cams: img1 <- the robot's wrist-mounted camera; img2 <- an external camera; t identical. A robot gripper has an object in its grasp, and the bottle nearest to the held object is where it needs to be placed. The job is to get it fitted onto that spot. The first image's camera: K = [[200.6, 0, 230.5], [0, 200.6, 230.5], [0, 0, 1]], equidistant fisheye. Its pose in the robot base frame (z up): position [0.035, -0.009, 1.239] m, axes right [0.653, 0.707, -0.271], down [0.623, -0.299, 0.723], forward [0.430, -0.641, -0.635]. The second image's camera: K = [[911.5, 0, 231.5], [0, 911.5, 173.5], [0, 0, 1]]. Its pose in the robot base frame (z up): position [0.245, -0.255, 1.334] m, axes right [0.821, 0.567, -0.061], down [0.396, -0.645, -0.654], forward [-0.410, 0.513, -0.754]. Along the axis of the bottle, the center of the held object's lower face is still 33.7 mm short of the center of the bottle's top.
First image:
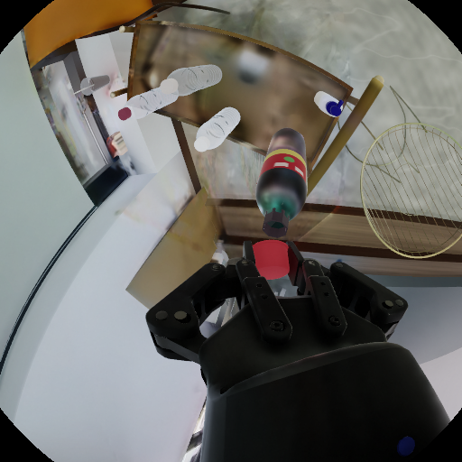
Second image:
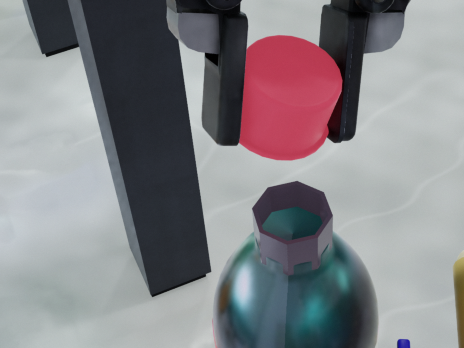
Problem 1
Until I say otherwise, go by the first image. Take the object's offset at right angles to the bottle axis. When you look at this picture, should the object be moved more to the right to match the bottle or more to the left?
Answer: right
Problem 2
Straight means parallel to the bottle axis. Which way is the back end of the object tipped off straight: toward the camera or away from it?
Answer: The back end is tipped away from the camera.
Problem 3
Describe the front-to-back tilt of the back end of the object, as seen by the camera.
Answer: Leaning away from the camera
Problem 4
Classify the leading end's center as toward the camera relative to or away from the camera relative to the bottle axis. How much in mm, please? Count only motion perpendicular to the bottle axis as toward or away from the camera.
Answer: Toward, 10.0 mm
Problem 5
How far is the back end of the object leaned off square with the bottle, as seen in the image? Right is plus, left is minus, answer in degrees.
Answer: 14°
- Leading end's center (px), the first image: (269, 250)
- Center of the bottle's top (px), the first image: (274, 229)
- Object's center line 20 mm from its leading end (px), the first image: (270, 272)
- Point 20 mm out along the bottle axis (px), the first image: (271, 245)
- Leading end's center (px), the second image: (275, 118)
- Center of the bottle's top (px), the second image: (291, 211)
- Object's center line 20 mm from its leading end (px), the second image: (292, 72)
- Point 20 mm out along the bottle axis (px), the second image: (291, 170)
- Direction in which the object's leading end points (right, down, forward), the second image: [-0.20, 0.60, 0.78]
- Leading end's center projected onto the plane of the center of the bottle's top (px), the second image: (278, 190)
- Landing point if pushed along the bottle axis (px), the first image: (274, 221)
